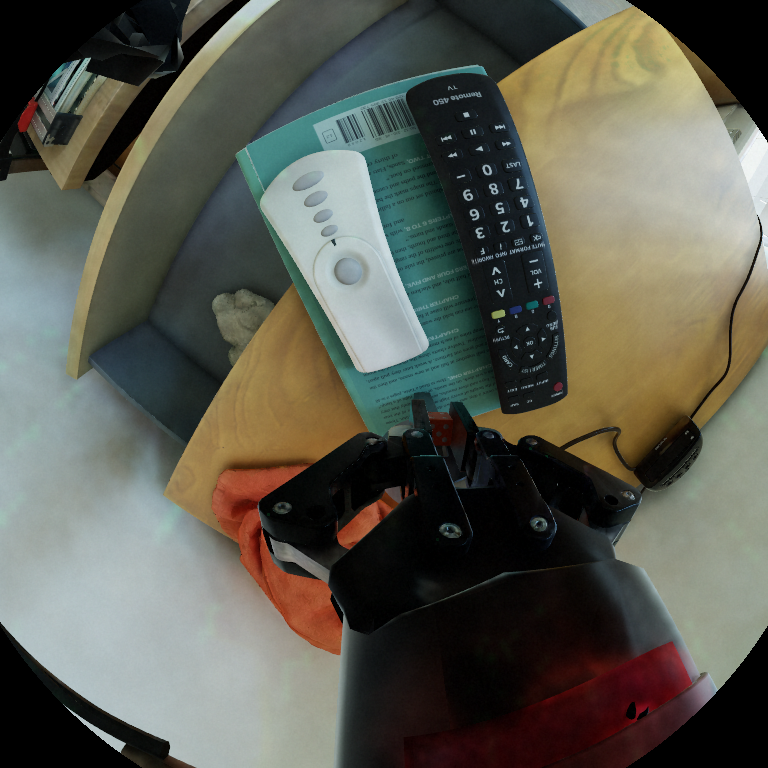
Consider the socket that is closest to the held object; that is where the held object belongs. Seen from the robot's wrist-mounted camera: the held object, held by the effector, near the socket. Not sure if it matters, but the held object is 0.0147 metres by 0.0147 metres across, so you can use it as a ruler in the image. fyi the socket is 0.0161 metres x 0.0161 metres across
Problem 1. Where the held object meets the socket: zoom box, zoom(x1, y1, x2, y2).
zoom(390, 390, 490, 490)
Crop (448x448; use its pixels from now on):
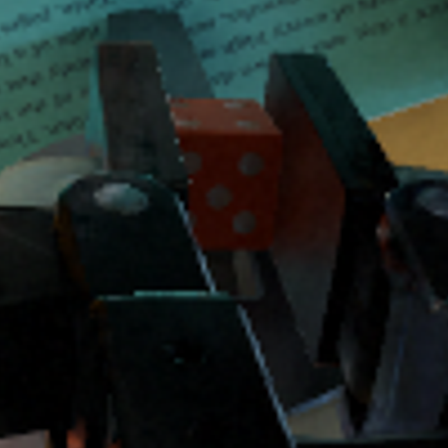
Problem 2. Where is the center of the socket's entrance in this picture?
(183, 253)
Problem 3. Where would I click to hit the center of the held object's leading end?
(201, 227)
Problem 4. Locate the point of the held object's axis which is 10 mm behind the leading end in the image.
(209, 151)
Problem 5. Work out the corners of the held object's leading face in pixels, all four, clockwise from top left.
(136, 204), (248, 207), (271, 251), (150, 249)
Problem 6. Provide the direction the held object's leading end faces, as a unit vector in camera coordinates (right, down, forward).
[-0.04, 0.98, 0.21]
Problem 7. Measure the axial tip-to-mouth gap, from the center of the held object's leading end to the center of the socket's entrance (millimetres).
3 mm
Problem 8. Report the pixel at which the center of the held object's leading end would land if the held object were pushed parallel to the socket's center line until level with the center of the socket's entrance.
(200, 245)
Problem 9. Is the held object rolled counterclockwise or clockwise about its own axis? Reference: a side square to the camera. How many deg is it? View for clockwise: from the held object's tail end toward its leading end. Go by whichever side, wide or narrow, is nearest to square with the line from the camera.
Counterclockwise, 11°
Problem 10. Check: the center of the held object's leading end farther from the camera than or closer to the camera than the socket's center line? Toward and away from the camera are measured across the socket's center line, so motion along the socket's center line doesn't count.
Farther
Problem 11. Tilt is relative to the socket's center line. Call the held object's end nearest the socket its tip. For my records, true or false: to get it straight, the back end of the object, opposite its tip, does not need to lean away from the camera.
True
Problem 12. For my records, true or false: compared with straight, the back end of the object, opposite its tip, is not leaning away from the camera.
False
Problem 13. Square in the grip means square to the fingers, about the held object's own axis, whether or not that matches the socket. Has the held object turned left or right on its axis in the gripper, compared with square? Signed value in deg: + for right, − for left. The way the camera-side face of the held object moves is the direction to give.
0
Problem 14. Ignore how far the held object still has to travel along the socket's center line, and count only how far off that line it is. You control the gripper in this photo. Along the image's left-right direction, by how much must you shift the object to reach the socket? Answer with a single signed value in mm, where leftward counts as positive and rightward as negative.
+2 mm
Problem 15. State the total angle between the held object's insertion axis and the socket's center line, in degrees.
18°
